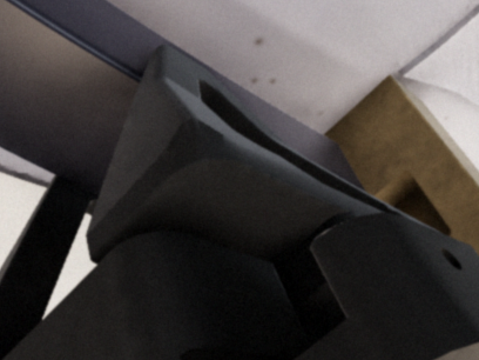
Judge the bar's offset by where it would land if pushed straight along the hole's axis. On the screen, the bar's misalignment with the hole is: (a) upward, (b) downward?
(a) upward

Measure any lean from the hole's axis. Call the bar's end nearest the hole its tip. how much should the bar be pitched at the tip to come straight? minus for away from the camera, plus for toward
-6°

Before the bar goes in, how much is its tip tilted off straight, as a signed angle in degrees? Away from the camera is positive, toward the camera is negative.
-6°

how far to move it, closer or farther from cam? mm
closer, 19.4 mm

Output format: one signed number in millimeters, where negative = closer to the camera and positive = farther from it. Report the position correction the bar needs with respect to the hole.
-19.4

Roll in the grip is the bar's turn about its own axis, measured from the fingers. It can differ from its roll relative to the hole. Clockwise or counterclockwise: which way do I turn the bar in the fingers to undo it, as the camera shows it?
counterclockwise
